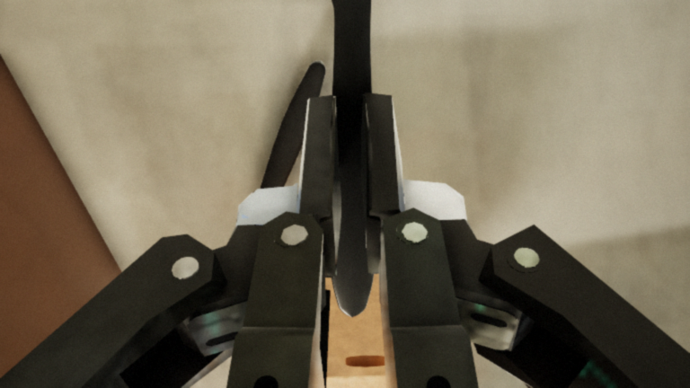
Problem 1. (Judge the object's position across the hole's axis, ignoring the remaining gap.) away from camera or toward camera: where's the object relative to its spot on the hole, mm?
toward camera, 8 mm

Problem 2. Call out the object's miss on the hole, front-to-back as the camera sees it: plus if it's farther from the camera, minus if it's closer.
-8 mm

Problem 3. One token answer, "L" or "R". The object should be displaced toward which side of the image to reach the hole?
R

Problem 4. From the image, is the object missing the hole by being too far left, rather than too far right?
Yes
